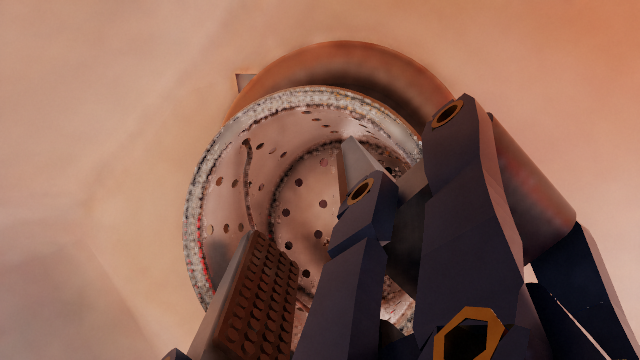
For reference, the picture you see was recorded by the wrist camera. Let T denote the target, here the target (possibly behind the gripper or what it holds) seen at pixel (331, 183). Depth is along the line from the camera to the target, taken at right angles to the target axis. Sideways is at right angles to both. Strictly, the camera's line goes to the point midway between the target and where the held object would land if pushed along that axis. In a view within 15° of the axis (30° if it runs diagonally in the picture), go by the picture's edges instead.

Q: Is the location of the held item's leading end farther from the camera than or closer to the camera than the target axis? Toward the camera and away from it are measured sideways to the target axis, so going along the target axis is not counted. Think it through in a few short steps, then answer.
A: Leading end at (346, 223), target at (331, 183)
Gap along the axis ≈ 15.2 mm
Pushed straight in, it lands at (356, 218)
Its miss has a component of 10.9 px closer to the camera
Scale that way ≈ 2.41 px/mm
Offset = 10.9 / 2.41 = 4.5 mm
Answer: Closer

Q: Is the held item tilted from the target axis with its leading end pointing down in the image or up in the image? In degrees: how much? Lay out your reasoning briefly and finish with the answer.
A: Leading end at (346, 223)
30 mm back along its center line: (317, 227)
If it were straight, that would be at (320, 239)
The difference has a component of 12.4 px up in the image
At about 3.39 px/mm, that's 12.4 / 3.39 = 3.7 mm
Its tail end leans asin(3.7 / 30) = 7° that way, so its leading end points down in the image
Answer: Down, 7°

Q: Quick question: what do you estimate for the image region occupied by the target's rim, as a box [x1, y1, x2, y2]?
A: [232, 69, 447, 293]

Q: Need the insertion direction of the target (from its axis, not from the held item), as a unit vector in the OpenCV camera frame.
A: [0.32, -0.05, 0.95]

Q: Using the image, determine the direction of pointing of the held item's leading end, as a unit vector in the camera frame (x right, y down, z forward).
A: [0.35, 0.06, 0.94]

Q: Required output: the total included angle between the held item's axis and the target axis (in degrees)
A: 7°
